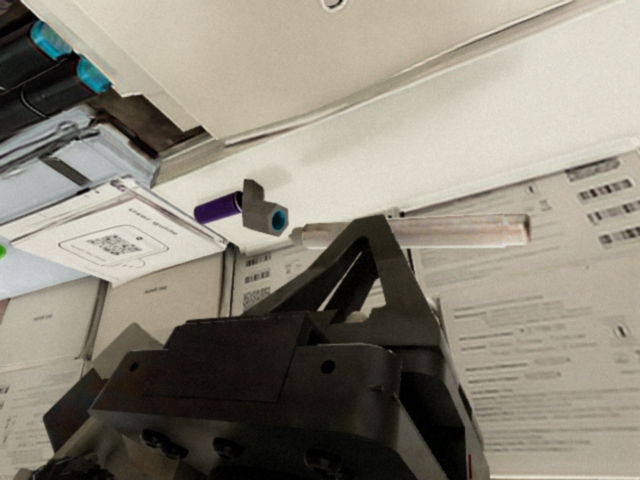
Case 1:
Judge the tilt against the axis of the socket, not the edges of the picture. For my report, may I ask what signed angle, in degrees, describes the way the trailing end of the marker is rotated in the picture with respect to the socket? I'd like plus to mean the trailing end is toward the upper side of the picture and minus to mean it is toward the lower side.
+12°
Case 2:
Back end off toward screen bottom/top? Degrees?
Toward screen top, 12°
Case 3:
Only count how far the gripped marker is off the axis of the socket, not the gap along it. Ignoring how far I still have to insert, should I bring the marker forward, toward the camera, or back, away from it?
I should bring it back.
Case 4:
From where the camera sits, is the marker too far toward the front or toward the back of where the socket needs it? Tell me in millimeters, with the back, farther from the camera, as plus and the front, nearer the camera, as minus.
-2.3 mm
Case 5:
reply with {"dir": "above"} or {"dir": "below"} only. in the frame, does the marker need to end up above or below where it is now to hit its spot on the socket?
{"dir": "above"}
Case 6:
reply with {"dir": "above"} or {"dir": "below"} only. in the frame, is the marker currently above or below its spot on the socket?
{"dir": "below"}
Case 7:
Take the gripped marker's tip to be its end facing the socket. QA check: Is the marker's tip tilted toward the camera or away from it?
The tip is tilted 3° away from the camera.
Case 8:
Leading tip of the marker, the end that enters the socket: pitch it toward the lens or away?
Toward the lens
